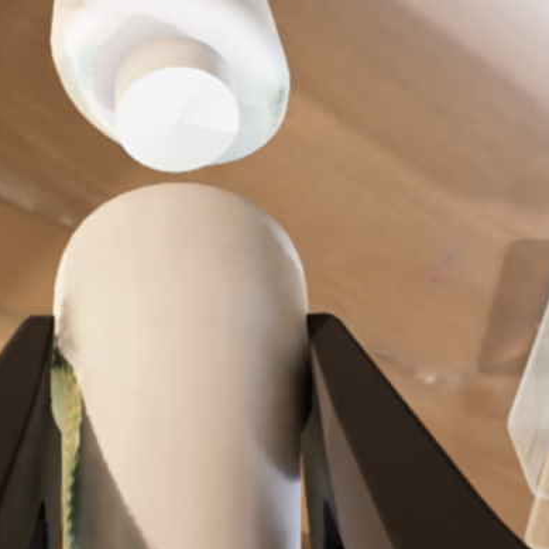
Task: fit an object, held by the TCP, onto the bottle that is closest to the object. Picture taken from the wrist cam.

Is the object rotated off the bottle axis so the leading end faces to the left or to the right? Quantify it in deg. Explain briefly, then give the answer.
Leading end at (180, 280)
20 mm back along its center line: (179, 456)
If it were straight, that would be at (196, 453)
The difference has a component of 16.9 px to the left
At about 12.24 px/mm, that's 16.9 / 12.24 = 1.4 mm
Its back end leans asin(1.4 / 20) = 4° that way, so its leading end points to the right
Final answer: Right, 4°
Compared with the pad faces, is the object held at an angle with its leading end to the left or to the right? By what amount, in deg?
Right, 1°
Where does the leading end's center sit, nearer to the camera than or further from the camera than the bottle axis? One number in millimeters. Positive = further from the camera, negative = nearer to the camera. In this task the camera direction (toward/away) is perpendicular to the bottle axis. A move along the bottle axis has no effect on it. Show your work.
Leading end at (180, 280), bottle at (177, 120)
Gap along the axis ≈ 32.2 mm
Pushed straight on, it lands at (164, 102)
Its miss has a component of 19.7 px nearer to the camera
Scale that way ≈ 6.77 px/mm
Offset = 19.7 / 6.77 = 2.9 mm
Final answer: -2.9
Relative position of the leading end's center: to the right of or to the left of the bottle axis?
Left
